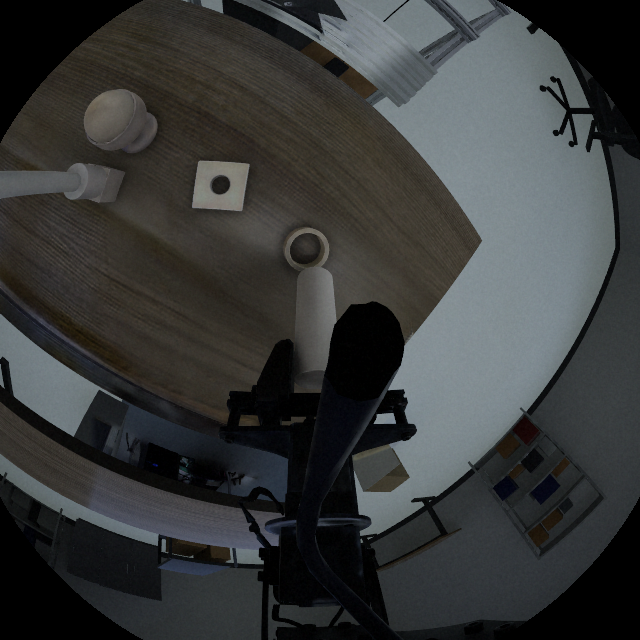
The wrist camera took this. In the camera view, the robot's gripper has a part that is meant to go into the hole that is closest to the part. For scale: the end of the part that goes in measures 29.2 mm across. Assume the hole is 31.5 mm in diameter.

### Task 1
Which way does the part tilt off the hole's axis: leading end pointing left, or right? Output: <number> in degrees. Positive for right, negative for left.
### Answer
12
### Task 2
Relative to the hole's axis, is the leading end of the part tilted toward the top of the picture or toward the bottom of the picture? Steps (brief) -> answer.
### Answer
Leading end at (315, 279)
50 mm back along its center line: (315, 328)
If it were straight, that would be at (333, 301)
The difference has a component of 29.4 px toward the bottom of the picture
At about 1.34 px/mm, that's 29.4 / 1.34 = 21.9 mm
Its tail end leans asin(21.9 / 50) = 26° that way, so its leading end points toward the top of the picture
Answer: Up
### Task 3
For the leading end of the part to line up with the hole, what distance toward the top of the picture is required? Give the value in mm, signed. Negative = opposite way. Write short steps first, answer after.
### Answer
Leading end at (315, 279), hole at (307, 250)
Gap along the axis ≈ 26.7 mm
Pushed straight in, it lands at (308, 271)
Its miss has a component of 21.2 px toward the bottom of the picture
Scale that way ≈ 1.06 px/mm
Offset = 21.2 / 1.06 = 20.0 mm
Answer: 20.0
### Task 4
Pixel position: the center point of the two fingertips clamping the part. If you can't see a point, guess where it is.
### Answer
(316, 353)
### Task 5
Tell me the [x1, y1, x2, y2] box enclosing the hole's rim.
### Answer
[289, 232, 325, 268]
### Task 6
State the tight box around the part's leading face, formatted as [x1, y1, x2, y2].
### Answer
[297, 266, 332, 292]
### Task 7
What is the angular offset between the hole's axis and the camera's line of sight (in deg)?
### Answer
16°
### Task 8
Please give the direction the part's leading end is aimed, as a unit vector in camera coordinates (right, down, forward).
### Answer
[-0.02, -0.79, 0.62]
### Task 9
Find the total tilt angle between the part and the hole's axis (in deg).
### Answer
29°
